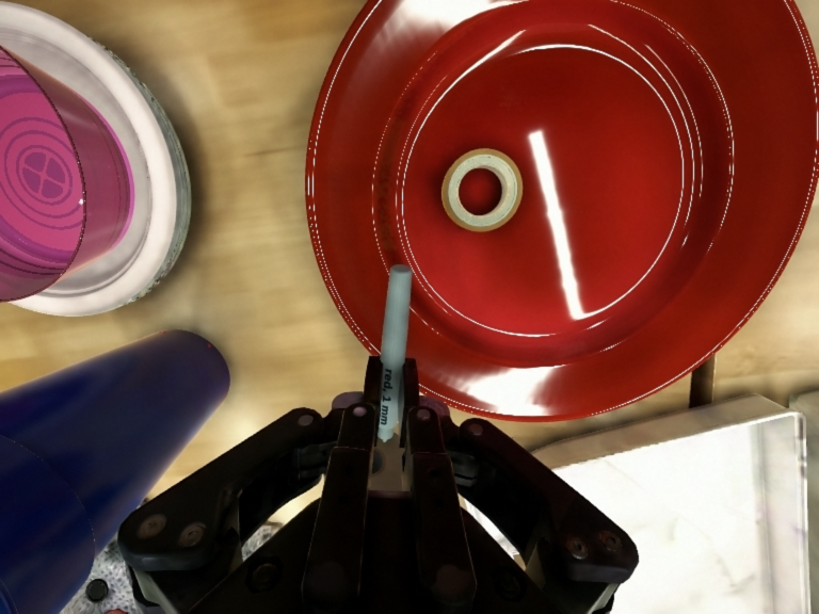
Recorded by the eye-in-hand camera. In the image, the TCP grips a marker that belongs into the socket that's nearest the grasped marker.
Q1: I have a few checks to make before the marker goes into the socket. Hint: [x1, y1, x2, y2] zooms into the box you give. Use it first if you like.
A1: [330, 340, 480, 490]
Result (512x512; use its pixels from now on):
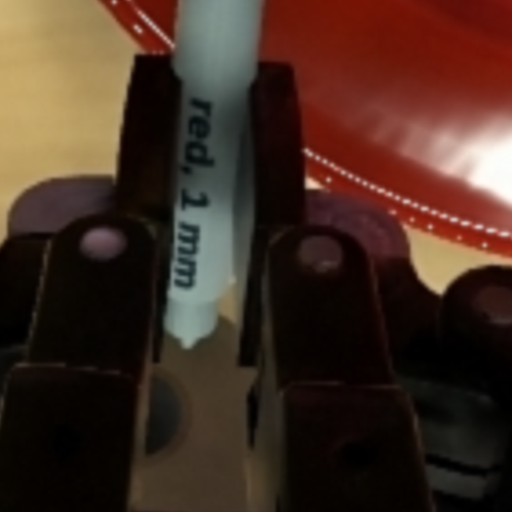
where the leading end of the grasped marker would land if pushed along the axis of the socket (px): (183, 395)
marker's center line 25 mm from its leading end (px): (198, 233)
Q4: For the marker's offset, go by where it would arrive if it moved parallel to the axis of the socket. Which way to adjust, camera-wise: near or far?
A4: Near.
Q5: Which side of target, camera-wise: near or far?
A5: Far.
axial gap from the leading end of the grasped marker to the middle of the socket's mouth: 13 mm
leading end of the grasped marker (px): (187, 345)
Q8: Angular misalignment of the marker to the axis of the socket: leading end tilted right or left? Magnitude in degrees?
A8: 1.2° left
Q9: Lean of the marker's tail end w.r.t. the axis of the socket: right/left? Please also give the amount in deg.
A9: 1.2° right
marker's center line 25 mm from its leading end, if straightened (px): (194, 238)
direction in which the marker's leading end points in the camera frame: [-0.10, 0.85, 0.51]
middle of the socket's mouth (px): (133, 413)
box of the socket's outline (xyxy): [84, 371, 182, 458]
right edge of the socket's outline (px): (182, 414)
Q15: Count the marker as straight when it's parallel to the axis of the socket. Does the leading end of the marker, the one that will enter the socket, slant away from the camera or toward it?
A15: toward
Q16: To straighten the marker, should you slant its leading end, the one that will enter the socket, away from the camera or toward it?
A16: away
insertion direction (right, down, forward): [-0.08, 0.84, 0.54]
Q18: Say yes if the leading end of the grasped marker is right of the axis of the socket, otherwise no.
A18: yes
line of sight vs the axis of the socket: 33.8°
